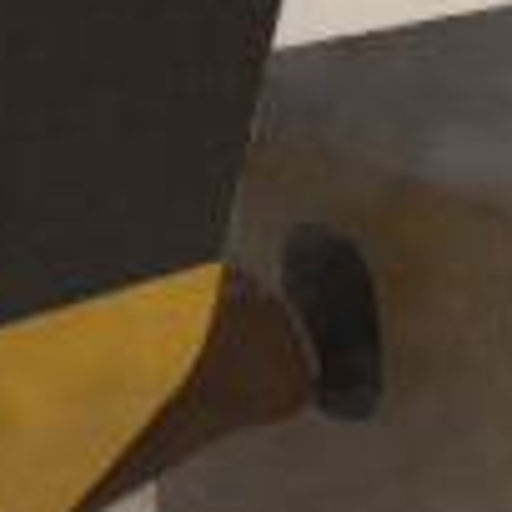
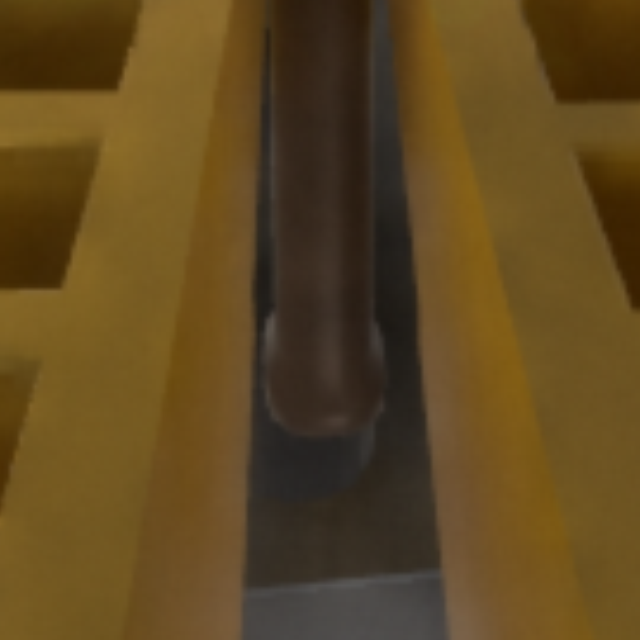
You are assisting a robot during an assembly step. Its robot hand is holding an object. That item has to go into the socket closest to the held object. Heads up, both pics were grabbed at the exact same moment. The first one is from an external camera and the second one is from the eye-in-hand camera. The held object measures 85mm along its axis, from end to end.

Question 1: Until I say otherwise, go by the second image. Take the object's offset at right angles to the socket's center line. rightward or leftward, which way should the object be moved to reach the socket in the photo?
leftward
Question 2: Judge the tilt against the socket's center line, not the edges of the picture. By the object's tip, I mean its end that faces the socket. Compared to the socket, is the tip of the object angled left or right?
Left.
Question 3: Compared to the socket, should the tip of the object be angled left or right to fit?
Right.
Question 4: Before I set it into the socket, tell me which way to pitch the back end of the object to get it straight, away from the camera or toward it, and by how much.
Toward the camera by 18.8°
